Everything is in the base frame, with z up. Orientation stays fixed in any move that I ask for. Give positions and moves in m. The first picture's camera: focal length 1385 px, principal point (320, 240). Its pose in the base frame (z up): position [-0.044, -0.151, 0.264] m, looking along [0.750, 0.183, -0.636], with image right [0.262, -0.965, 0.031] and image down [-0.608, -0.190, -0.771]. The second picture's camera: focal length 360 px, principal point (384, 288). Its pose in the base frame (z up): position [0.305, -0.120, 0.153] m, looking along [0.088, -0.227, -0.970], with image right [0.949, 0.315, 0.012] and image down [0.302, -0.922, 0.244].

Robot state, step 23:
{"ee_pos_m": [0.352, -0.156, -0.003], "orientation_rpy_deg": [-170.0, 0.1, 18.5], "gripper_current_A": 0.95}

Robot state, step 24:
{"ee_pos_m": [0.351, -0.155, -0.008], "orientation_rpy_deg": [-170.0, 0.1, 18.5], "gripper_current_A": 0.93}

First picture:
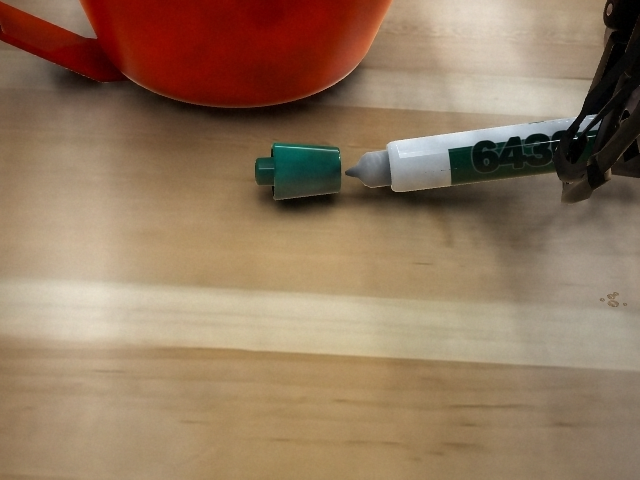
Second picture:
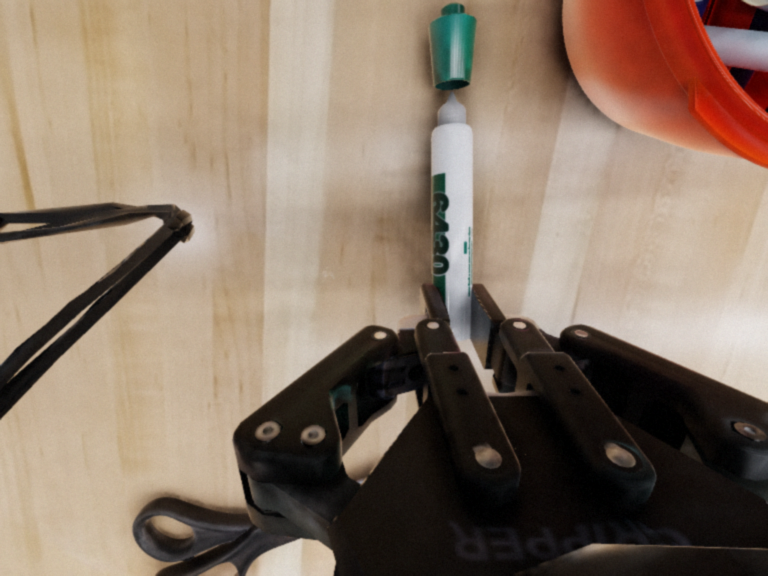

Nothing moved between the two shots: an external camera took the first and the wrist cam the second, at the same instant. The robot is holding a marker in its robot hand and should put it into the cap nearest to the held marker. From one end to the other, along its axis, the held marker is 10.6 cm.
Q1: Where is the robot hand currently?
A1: [0.351, -0.155, -0.008]
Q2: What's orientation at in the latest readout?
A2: [-170.0, 0.1, 18.5]
